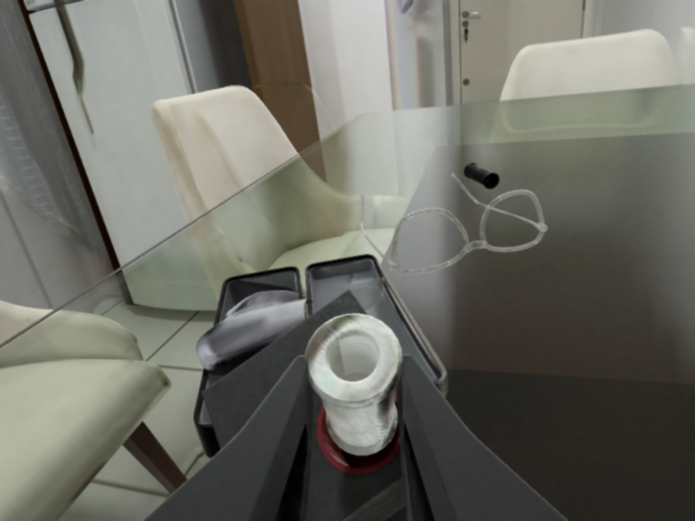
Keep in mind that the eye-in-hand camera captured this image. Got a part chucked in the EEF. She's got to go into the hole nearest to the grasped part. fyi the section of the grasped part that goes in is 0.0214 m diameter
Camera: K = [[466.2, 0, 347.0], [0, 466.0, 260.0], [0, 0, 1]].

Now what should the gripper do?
Swing the part's back end 14.7° to the left, pivoting on its leading end. Move the part 3.4 mm to the left. Then guide it straight in.
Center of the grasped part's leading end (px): [362, 418]
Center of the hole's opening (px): [360, 422]
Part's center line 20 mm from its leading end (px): [358, 398]
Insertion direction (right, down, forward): [0.33, 0.54, 0.78]
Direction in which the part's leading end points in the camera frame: [0.08, 0.55, 0.83]
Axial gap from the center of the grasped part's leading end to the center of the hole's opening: 9.2 mm
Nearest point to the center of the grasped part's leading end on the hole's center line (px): [351, 414]
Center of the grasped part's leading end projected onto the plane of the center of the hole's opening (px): [370, 426]
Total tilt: 14.7°
